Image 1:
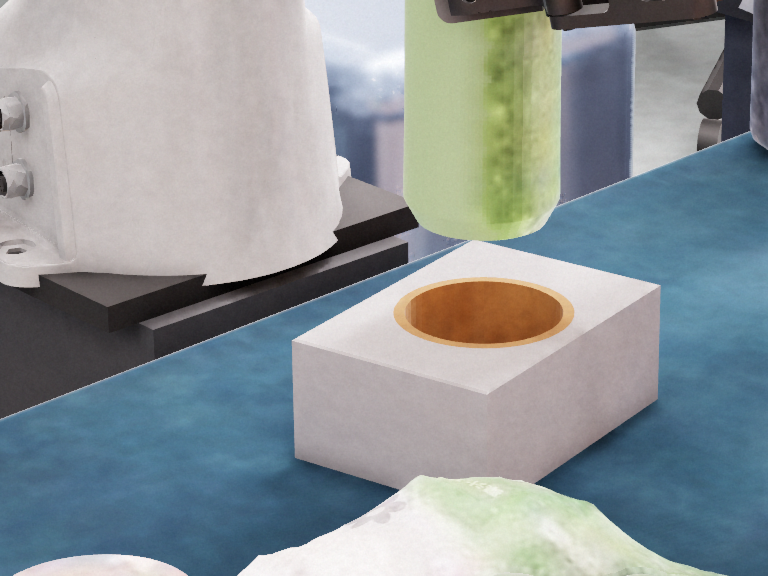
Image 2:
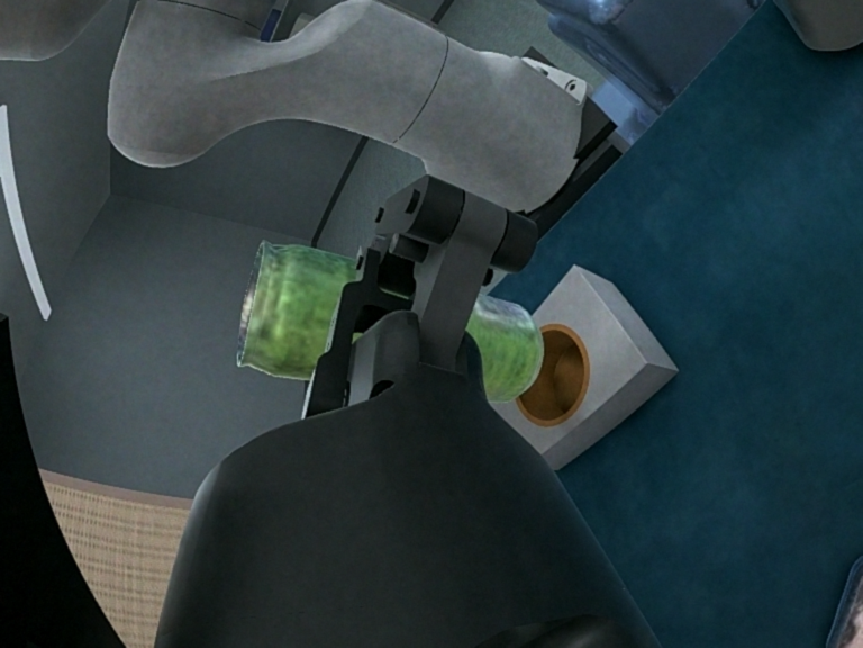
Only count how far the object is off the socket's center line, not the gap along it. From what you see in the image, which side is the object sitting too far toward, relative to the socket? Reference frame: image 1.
The left

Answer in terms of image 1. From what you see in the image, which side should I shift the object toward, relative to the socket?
The right

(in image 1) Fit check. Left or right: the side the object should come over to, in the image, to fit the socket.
Right

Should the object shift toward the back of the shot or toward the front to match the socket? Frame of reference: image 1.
Toward the front

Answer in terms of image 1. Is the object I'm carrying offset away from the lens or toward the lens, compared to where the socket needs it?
It's offset away from the lens.
